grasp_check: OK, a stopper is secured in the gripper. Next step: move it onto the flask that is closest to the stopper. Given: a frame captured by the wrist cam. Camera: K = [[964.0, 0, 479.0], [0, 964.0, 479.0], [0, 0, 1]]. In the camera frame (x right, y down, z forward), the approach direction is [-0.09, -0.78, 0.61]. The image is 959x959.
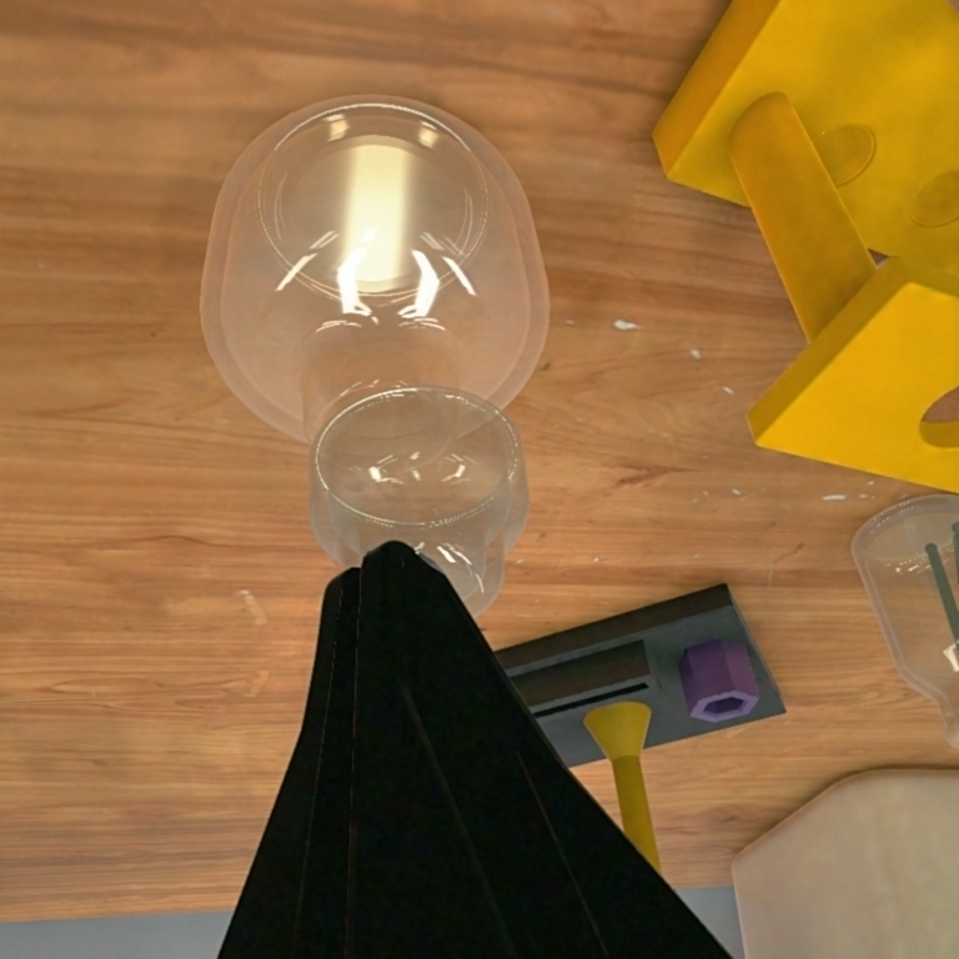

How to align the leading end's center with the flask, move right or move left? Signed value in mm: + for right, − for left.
-6.3
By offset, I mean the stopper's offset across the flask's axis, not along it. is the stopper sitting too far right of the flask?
yes
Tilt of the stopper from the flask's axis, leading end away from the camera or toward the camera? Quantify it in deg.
Away, 3°
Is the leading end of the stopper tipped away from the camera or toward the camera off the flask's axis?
Away
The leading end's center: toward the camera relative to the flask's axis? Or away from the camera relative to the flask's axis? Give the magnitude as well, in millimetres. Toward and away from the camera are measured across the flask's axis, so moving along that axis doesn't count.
Toward, 8.2 mm
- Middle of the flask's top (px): (382, 431)
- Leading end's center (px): (417, 460)
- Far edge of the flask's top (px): (385, 478)
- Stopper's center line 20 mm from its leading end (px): (422, 548)
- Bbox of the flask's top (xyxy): [307, 379, 456, 478]
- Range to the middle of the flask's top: 19.1 cm
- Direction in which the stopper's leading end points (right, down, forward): [-0.09, -0.75, 0.66]
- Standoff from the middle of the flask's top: 14.5 mm
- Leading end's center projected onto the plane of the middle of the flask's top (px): (413, 402)
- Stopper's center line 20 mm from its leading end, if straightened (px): (423, 552)
